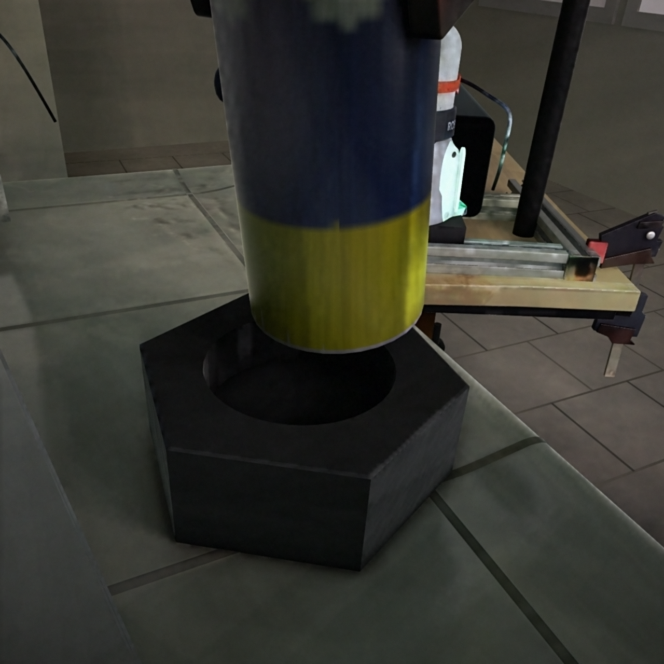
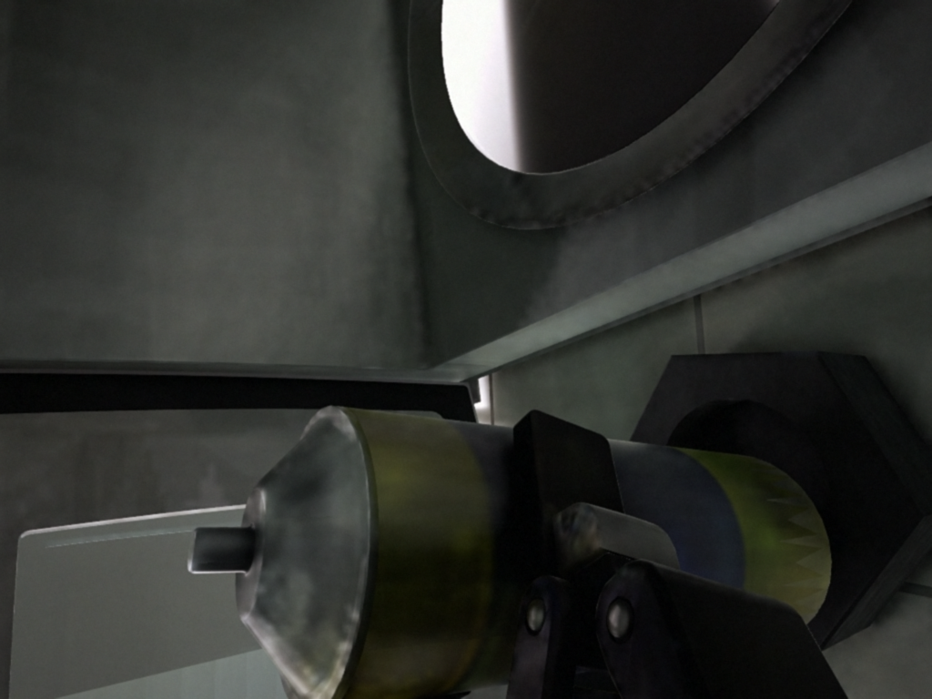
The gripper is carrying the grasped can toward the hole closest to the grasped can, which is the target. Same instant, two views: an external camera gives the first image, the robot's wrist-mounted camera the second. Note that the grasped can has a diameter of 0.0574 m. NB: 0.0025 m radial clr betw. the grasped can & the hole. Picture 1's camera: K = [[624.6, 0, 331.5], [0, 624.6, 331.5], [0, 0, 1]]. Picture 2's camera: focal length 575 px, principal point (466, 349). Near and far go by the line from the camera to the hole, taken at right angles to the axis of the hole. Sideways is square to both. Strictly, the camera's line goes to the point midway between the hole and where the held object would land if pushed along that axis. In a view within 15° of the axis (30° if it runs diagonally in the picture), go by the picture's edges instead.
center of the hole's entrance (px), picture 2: (735, 485)
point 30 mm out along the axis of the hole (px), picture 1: (303, 280)
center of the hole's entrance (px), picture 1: (300, 363)
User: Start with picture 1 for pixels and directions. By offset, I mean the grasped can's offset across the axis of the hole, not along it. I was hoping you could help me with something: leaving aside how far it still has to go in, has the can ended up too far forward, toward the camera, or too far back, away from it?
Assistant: back
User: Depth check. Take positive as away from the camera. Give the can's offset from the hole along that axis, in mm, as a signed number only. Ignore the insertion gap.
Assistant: +15
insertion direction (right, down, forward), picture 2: [0.82, 0.05, 0.57]
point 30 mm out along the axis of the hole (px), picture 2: (685, 493)
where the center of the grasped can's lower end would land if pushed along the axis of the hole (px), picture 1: (334, 340)
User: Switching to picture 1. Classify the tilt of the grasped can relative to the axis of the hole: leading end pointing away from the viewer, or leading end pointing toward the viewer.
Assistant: away
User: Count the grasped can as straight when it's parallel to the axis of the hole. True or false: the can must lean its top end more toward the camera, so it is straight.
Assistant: False
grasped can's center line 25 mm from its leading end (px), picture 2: (689, 544)
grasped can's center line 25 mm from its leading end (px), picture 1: (334, 234)
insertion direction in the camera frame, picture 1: [-0.05, 0.85, 0.52]
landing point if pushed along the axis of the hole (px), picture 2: (763, 537)
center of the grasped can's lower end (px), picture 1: (337, 301)
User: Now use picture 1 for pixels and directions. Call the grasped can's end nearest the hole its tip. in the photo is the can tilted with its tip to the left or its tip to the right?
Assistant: right
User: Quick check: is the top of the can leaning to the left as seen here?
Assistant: Yes.
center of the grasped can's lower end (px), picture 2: (738, 543)
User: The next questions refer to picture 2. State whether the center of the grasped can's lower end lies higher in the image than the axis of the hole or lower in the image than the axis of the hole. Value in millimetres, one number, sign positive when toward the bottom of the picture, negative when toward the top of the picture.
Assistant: 18
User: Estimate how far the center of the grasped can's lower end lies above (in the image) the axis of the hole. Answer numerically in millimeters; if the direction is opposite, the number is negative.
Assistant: -18
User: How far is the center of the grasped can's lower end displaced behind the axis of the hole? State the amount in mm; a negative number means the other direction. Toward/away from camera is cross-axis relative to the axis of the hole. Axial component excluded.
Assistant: -3
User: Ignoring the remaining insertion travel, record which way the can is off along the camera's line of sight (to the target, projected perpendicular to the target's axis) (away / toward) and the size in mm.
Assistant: Toward, 3 mm
